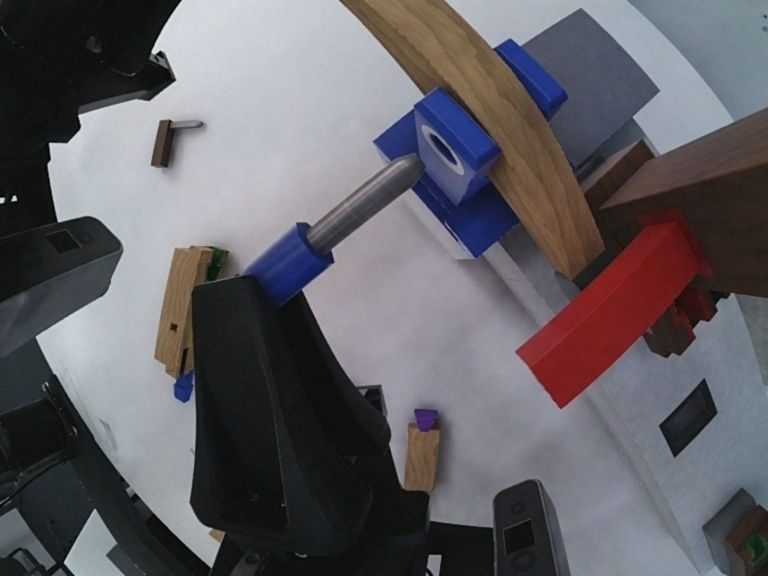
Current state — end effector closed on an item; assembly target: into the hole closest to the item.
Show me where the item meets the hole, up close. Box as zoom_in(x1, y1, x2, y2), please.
zoom_in(290, 80, 480, 270)
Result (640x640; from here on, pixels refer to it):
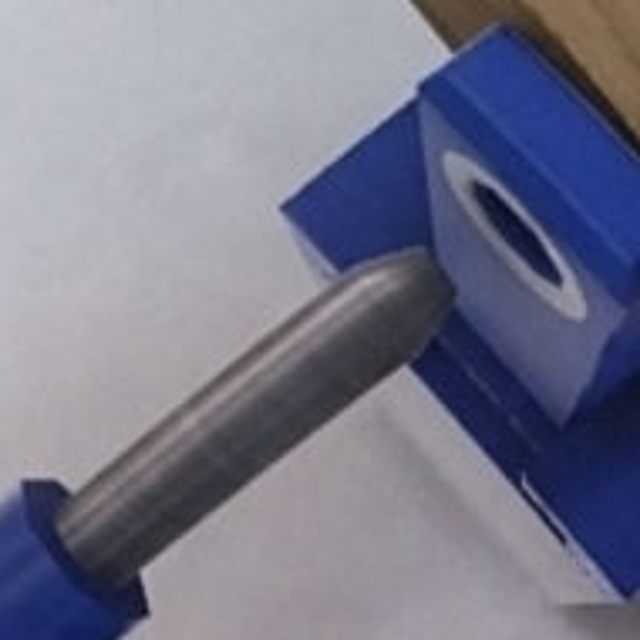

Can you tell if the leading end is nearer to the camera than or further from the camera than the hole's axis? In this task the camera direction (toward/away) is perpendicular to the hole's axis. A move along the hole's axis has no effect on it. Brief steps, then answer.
Leading end at [442, 268], hole at [514, 235]
Gap along the axis ≈ 5.0 mm
Pushed straight in, it lands at [494, 226]
Its miss has a component of 10.0 px further from the camera
Scale that way ≈ 2.88 px/mm
Offset = 10.0 / 2.88 = 3.5 mm
Answer: Further

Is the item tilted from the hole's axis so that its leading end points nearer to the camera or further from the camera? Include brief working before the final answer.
If it were straight, the item would be seen about 81° from end-on
It's seen about 89° from end-on
Its back end leans 89 - 81 = 8° further from the camera, so its leading end points nearer to the camera
Answer: Nearer

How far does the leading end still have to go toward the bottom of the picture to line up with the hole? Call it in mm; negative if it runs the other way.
1.4
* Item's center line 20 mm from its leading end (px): [228, 433]
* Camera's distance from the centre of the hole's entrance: 8.5 cm
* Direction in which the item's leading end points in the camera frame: [0.78, -0.56, -0.28]
